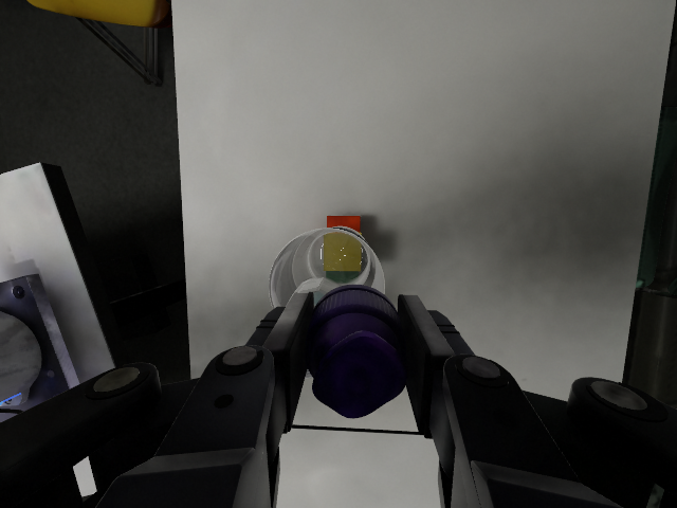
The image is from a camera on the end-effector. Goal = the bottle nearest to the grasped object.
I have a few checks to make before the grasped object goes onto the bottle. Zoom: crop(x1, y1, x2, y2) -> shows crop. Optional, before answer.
crop(250, 210, 480, 440)
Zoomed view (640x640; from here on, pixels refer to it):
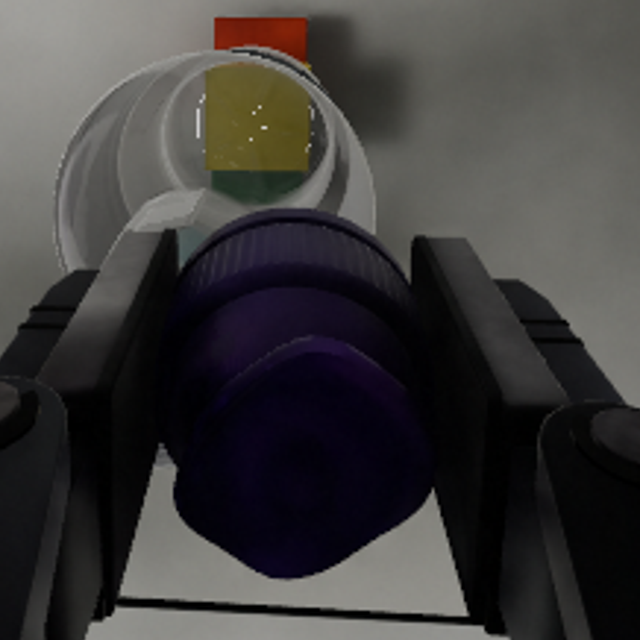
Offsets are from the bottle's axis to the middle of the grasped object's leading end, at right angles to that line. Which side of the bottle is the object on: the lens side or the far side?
the lens side
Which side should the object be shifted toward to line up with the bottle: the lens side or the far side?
the far side
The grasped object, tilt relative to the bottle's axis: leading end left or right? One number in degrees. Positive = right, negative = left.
-1
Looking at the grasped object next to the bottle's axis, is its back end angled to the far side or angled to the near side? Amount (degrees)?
6° to the far side
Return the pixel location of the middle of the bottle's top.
(177, 303)
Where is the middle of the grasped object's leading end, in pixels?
(292, 325)
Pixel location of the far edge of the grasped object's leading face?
(266, 434)
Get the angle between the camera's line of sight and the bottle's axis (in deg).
22
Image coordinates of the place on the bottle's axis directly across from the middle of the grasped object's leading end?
(161, 341)
